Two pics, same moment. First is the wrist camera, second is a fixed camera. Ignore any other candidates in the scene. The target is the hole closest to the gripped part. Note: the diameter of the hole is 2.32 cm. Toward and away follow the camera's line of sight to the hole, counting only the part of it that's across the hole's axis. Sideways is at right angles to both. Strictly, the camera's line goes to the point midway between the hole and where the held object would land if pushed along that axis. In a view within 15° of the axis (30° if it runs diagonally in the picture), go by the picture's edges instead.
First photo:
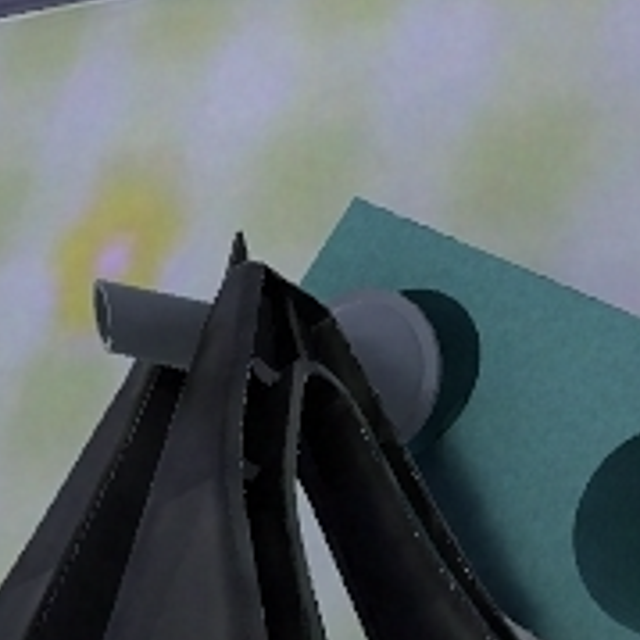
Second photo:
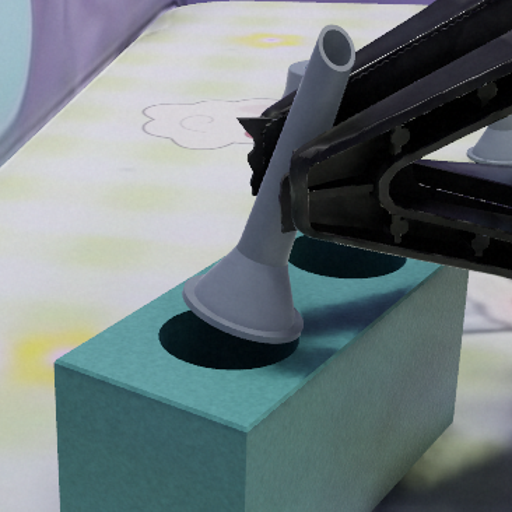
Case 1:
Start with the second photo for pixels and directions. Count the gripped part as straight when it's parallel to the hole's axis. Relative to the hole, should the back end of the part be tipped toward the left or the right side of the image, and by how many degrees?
Toward the left side, 17 degrees
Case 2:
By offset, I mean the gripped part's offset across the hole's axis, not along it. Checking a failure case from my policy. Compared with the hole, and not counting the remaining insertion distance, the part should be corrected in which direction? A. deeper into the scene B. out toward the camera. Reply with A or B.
A
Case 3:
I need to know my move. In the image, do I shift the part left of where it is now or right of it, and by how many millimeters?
Left of it, 2.1 mm
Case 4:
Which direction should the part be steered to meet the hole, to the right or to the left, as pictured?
It should be steered to the left.
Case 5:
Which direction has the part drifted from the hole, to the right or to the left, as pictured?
It has drifted to the right.
